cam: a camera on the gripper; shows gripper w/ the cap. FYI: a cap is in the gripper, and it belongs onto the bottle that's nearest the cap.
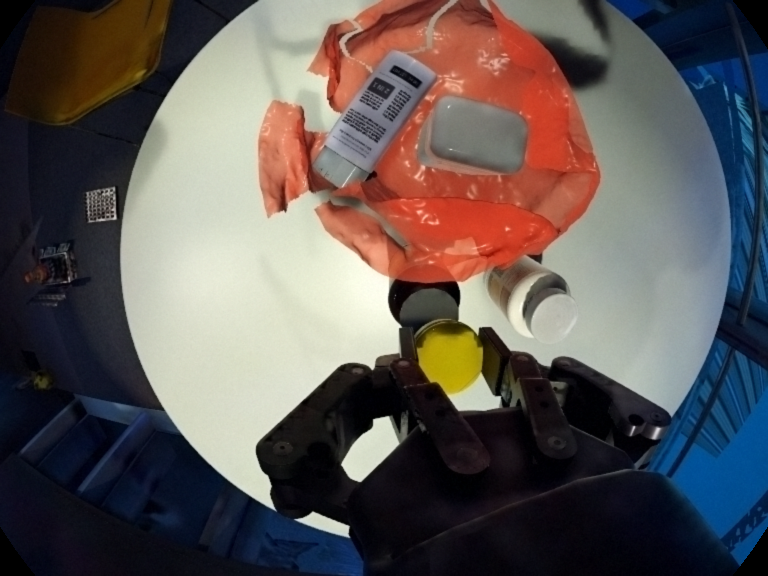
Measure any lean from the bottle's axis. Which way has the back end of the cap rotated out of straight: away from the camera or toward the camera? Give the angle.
Toward the camera, 18°
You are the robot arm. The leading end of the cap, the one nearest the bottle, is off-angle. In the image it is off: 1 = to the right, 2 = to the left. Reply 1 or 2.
2
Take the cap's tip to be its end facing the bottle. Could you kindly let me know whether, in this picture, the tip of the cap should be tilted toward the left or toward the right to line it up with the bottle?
The tip should be tilted toward the right.
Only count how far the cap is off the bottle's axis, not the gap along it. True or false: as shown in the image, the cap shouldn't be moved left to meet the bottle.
False
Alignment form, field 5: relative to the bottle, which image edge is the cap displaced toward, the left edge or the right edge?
Right edge
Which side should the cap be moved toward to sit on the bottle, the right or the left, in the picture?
left
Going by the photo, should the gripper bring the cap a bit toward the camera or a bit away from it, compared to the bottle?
A bit toward the camera, 15 mm.
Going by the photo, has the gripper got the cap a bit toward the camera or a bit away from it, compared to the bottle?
A bit away from the camera, 15 mm.
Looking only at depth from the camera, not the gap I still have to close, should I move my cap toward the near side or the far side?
Toward the near side.
